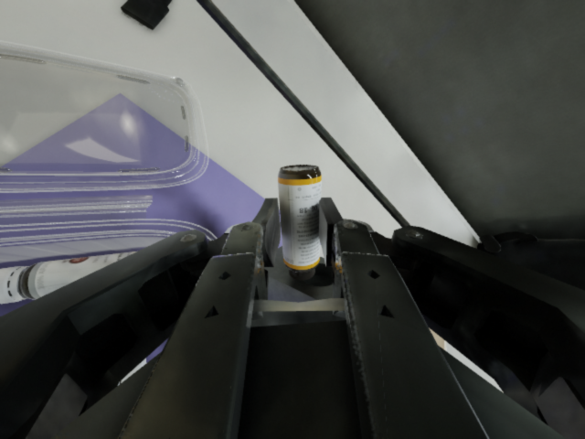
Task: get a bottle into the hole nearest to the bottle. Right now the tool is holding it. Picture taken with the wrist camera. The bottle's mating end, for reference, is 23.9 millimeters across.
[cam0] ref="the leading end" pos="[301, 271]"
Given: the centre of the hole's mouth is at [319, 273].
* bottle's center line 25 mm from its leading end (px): [301, 239]
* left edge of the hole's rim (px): [299, 273]
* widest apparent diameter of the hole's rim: 39 px
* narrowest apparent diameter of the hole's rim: 23 px
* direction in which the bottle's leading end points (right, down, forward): [0.04, 0.91, 0.41]
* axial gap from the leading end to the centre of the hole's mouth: 3 mm
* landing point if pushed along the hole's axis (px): [301, 274]
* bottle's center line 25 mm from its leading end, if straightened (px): [300, 238]
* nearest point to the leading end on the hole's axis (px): [319, 270]

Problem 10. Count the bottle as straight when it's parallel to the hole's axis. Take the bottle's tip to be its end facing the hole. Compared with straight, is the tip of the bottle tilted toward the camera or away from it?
The tip is tilted 5° away from the camera.

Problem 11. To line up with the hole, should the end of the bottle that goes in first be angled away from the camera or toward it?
toward
